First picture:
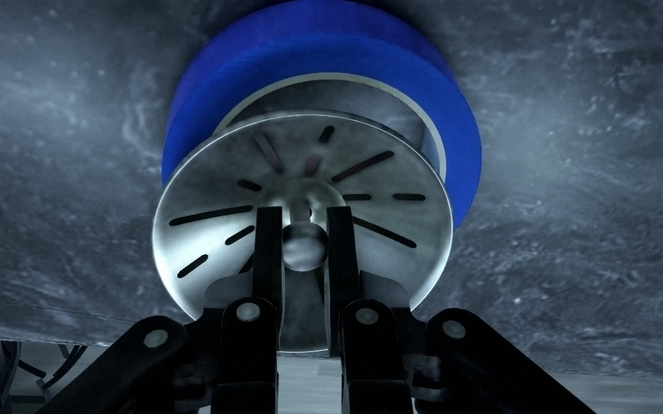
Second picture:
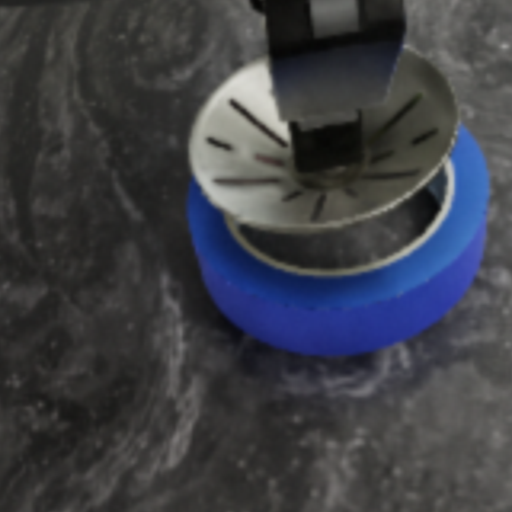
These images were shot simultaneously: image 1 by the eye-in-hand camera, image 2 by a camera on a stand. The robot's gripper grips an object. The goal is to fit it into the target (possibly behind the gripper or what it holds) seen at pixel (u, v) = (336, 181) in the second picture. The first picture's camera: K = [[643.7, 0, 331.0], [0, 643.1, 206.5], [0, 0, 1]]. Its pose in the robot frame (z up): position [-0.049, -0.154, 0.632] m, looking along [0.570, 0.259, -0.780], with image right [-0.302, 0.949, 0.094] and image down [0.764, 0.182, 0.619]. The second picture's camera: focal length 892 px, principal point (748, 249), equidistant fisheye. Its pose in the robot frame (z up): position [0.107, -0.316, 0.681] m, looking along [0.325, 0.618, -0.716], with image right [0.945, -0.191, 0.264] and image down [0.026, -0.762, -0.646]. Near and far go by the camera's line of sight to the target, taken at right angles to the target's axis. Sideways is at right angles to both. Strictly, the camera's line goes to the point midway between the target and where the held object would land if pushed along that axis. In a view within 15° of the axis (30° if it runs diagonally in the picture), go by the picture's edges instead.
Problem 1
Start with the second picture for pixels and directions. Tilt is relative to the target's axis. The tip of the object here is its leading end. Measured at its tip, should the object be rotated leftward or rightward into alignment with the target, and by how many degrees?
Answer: Leftward, 3.8°
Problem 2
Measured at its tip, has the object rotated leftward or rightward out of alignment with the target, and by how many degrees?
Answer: Rightward, 3.8°
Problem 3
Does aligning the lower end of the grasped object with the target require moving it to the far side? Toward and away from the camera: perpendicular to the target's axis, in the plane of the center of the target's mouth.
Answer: yes
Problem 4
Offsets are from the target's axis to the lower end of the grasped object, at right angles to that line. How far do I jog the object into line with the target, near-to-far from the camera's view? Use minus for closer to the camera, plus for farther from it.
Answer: +8.5 mm
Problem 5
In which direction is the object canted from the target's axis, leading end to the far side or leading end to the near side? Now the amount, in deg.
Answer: 0.8° to the far side
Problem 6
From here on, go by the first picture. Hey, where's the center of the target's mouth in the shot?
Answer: (324, 184)
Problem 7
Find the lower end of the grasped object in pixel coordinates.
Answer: (302, 212)
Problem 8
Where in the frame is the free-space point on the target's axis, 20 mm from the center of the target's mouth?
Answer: (330, 223)
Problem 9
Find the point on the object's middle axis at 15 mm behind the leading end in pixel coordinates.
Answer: (305, 242)
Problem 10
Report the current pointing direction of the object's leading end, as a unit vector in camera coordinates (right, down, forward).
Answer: [-0.09, -0.56, 0.82]
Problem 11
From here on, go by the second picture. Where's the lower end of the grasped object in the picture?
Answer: (329, 162)
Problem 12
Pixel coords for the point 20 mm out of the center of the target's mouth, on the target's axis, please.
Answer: (333, 137)
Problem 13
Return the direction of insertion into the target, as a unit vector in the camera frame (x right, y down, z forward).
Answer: [-0.26, 0.65, 0.72]
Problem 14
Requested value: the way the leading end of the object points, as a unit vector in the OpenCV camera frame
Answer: [-0.21, 0.63, 0.75]
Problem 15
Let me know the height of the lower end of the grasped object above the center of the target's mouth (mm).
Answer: 17.2
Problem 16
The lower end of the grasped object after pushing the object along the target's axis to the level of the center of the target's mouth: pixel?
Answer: (333, 200)
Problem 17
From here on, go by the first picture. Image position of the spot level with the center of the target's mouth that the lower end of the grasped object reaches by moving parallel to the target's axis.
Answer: (299, 179)
